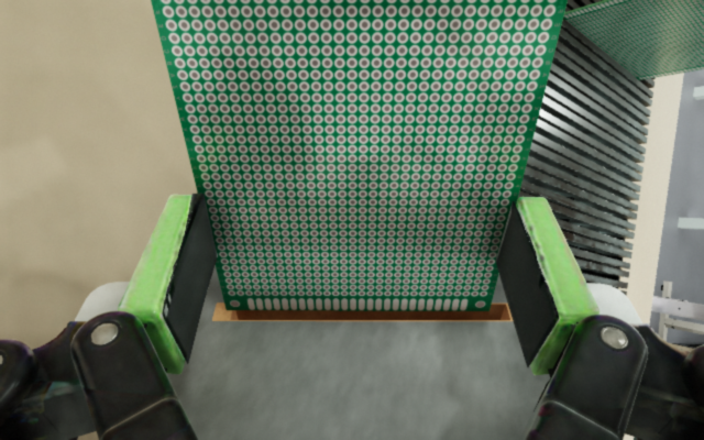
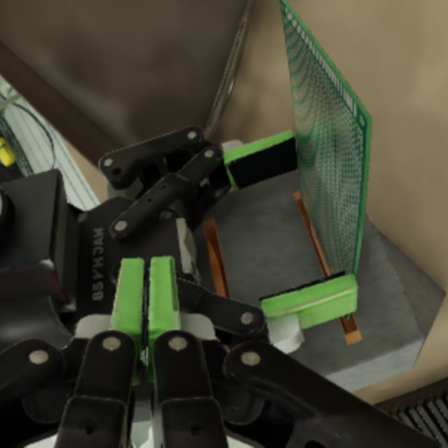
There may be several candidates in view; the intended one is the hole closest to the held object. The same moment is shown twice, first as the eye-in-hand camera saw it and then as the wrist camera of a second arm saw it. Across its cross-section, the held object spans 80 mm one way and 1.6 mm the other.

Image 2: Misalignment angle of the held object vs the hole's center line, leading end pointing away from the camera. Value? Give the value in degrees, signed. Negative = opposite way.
-1.2
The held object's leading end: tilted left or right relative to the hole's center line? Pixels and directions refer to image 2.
left
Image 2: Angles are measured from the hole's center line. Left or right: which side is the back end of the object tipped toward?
Right
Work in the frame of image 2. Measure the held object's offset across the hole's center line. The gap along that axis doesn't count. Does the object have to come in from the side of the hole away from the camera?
Yes
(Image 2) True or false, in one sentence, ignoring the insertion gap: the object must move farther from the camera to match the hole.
False, it must not move farther from the camera.
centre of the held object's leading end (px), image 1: (357, 309)
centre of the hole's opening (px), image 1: (370, 312)
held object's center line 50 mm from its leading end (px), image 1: (357, 170)
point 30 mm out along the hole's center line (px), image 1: (373, 242)
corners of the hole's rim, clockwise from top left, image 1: (233, 303), (506, 304), (510, 320), (230, 320)
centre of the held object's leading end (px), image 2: (323, 251)
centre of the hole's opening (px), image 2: (325, 259)
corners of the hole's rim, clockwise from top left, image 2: (296, 199), (306, 196), (358, 330), (345, 334)
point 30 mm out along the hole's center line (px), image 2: (322, 225)
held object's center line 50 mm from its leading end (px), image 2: (324, 186)
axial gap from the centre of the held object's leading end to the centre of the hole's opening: 1 mm
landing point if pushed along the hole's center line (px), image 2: (323, 252)
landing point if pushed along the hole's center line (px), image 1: (357, 311)
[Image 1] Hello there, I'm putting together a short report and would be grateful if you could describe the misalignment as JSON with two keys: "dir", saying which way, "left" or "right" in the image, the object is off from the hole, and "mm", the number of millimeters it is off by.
{"dir": "left", "mm": 4}
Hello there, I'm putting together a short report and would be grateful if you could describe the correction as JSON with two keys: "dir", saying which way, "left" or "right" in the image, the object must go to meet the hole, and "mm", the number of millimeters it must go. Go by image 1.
{"dir": "right", "mm": 4}
